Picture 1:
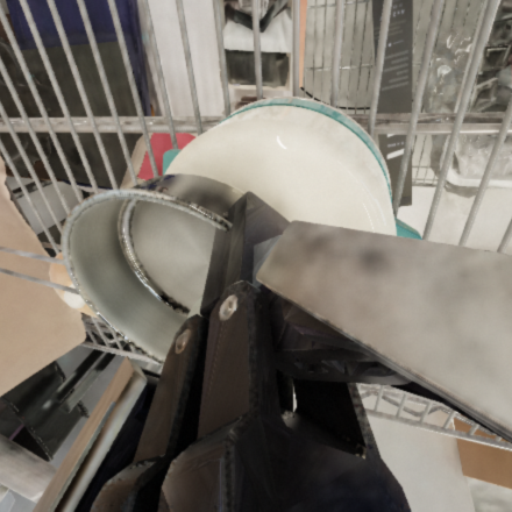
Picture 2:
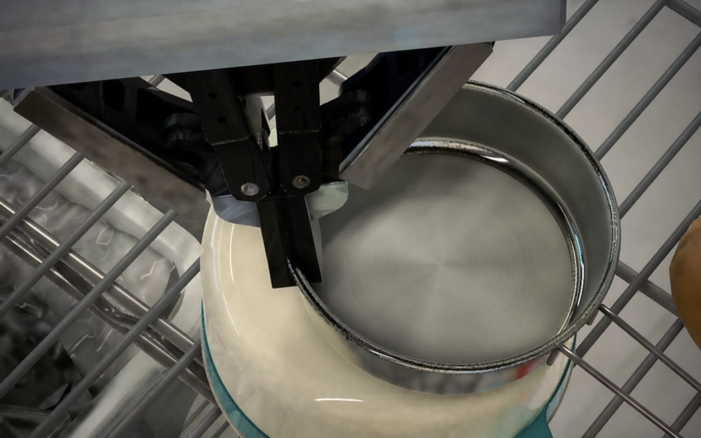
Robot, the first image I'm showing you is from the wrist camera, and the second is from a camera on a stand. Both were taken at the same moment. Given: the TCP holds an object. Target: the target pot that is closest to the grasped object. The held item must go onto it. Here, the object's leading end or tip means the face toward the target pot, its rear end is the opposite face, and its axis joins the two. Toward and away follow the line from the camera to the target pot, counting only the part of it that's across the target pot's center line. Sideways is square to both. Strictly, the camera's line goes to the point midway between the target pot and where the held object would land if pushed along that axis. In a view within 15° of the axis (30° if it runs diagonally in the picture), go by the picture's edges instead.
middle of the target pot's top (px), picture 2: [393, 243]
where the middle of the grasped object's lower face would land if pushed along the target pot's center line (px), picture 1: [221, 244]
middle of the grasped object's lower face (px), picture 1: [209, 261]
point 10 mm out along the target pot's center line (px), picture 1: [255, 268]
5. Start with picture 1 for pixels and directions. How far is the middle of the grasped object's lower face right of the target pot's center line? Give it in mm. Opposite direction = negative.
-20
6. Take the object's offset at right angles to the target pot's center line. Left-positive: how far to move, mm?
-20 mm
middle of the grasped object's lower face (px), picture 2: [440, 267]
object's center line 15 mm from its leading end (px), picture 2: [446, 242]
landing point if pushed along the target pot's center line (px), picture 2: [438, 289]
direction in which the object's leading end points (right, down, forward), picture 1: [0.30, -0.56, 0.78]
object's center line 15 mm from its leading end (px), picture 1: [193, 284]
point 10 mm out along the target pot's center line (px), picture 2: [394, 227]
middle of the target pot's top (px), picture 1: [261, 255]
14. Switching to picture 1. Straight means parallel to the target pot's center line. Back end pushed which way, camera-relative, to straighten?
Toward the camera.
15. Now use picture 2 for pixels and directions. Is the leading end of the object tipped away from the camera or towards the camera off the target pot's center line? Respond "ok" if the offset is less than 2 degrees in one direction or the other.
ok
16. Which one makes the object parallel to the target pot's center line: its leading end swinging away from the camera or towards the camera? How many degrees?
1 degree away
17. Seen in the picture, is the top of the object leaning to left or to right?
right
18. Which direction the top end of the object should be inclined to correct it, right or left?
It should be inclined to the left.
